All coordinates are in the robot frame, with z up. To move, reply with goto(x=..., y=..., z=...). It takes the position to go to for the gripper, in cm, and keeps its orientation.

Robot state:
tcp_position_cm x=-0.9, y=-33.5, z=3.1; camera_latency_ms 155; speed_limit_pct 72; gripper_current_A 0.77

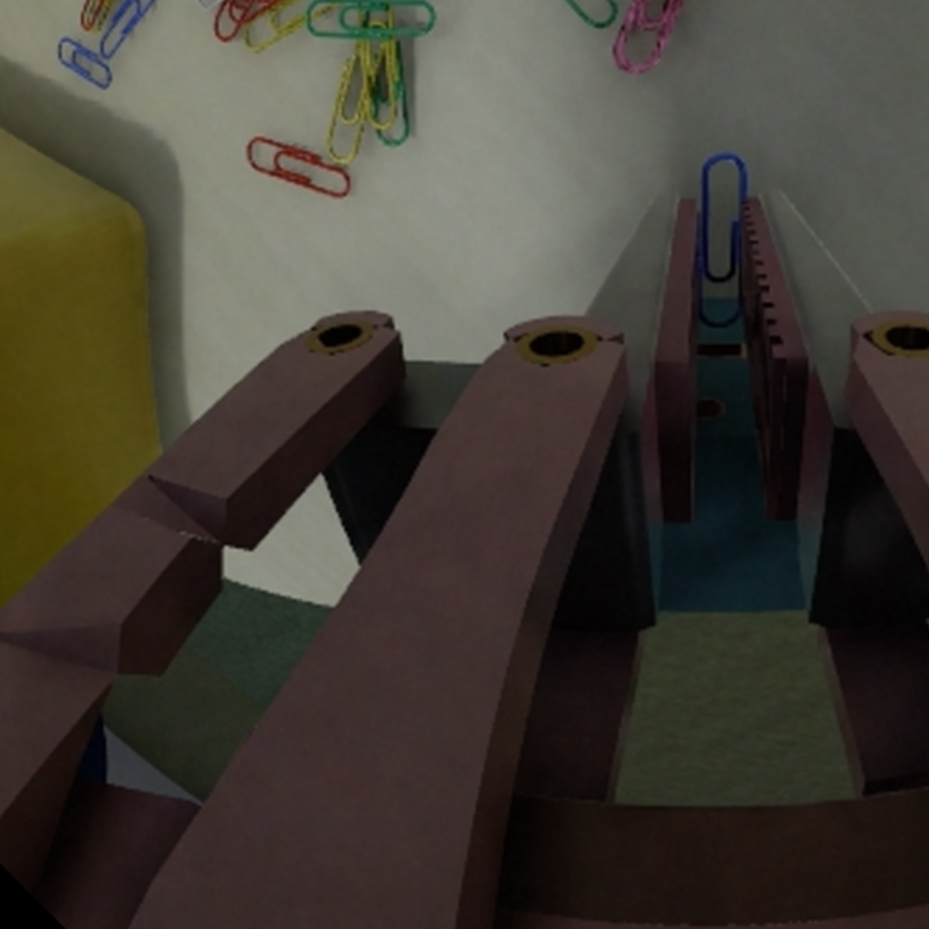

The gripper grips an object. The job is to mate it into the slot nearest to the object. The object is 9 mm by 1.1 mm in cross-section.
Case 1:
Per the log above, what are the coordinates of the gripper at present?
x=-0.9, y=-33.5, z=3.1

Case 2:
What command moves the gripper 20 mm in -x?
goto(x=-2.9, y=-33.5, z=3.1)
